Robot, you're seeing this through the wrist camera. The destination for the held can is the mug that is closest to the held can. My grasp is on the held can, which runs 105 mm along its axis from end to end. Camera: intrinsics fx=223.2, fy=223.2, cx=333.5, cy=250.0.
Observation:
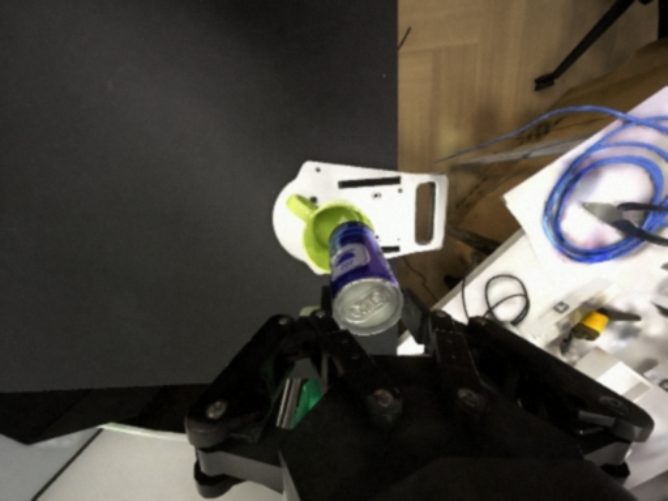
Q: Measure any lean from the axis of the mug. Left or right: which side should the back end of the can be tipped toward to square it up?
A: Left
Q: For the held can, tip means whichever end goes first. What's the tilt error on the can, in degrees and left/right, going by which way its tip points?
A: 3° left
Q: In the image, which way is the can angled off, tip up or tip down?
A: Tip up
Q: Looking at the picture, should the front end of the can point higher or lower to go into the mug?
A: lower
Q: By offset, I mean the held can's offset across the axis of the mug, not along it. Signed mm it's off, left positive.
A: -14.9 mm
